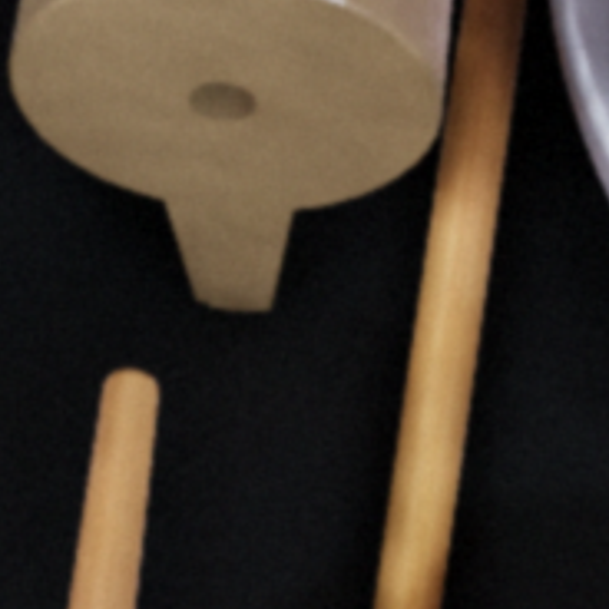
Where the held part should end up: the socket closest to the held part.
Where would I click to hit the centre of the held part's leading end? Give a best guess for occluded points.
(132, 379)

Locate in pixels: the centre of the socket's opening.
(222, 101)

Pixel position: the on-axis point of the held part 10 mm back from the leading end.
(121, 463)

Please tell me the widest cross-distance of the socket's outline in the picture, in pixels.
69

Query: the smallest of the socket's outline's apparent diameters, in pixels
38

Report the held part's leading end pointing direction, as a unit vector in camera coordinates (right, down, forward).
[0.15, -0.79, 0.60]

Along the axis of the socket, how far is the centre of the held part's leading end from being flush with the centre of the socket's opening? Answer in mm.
33.0 mm

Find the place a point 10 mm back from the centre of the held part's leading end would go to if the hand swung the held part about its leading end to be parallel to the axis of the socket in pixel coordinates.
(119, 469)

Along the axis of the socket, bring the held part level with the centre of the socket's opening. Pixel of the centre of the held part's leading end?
(171, 106)

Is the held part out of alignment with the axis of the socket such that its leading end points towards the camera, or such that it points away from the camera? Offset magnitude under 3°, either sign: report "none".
Away

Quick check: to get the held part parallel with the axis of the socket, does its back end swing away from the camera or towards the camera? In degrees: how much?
7° away

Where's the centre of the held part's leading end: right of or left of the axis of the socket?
Left

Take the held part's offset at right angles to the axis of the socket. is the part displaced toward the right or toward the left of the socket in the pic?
toward the left

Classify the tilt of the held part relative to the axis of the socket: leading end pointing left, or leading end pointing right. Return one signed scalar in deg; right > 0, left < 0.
-1

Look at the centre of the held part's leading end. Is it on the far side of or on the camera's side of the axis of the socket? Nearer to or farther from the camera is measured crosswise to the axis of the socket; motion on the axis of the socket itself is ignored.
Far side

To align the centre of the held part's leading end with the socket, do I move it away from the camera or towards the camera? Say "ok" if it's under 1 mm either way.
Towards
